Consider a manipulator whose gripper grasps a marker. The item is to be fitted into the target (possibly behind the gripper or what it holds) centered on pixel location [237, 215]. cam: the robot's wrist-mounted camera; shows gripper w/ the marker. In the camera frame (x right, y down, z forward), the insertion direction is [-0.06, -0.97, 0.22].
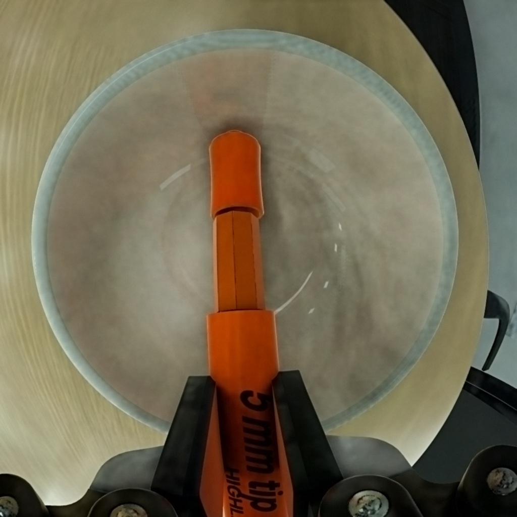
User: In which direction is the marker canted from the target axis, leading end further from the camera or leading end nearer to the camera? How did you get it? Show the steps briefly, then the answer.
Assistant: If it were straight, the marker would be seen about 69° from end-on
It's seen about 63° from end-on
Its back end leans 69 - 63 = 6° nearer to the camera, so its leading end points further from the camera
Final answer: further
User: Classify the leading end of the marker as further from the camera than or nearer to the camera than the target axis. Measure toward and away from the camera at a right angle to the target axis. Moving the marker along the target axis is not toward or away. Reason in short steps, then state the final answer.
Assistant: Leading end at (235,221), target at (237,215)
Gap along the axis ≈ 5.3 mm
Pushed straight in, it lands at (235,204)
Its miss has a component of 10.6 px nearer to the camera
Scale that way ≈ 1.23 px/mm
Offset = 10.6 / 1.23 = 8.6 mm
Final answer: nearer
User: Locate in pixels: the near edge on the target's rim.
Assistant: (237,206)
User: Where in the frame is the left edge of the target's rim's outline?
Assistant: (214,216)
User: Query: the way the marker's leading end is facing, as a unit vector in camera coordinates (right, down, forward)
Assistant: [-0.07, -0.95, 0.31]
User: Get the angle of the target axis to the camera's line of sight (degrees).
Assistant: 68°
